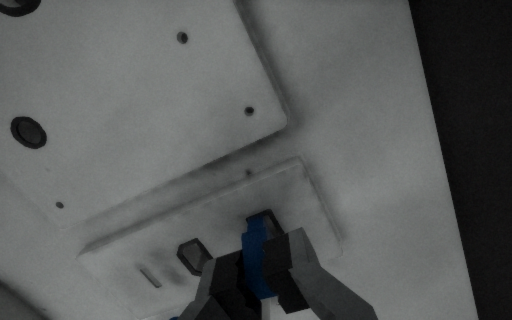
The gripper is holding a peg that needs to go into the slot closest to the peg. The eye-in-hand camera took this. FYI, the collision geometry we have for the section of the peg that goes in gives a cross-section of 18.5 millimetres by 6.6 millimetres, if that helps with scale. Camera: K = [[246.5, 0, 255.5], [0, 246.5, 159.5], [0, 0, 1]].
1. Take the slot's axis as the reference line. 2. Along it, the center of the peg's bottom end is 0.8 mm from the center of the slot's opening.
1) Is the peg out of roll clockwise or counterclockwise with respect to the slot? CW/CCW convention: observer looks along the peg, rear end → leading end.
Clockwise
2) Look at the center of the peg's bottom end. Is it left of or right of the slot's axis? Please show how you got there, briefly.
Leading end at (263, 232), slot at (269, 234)
Gap along the axis ≈ 0.8 mm
Pushed straight in, it lands at (263, 231)
Its miss has a component of 6.7 px left
Scale that way ≈ 2.34 px/mm
Offset = 6.7 / 2.34 = 2.9 mm
Answer: Left
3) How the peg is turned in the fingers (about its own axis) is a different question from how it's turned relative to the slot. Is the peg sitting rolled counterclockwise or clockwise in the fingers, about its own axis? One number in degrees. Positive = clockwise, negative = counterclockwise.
5
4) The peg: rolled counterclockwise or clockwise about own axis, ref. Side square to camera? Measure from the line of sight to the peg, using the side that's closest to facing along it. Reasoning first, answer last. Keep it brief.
Across its leading end, its midline runs from (255, 234) to (270, 230)
Square to the camera, that would run from (255, 232) to (270, 232)
So it's rolled about 19° counterclockwise
Answer: Counterclockwise
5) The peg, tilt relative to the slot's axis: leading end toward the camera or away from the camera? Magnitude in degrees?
Toward, 1°
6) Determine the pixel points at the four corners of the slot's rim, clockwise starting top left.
(251, 220), (268, 214), (287, 247), (271, 252)
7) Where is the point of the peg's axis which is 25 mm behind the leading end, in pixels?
(263, 285)
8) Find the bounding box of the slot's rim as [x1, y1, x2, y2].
[251, 214, 287, 252]
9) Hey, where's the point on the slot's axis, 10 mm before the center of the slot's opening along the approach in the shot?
(270, 251)
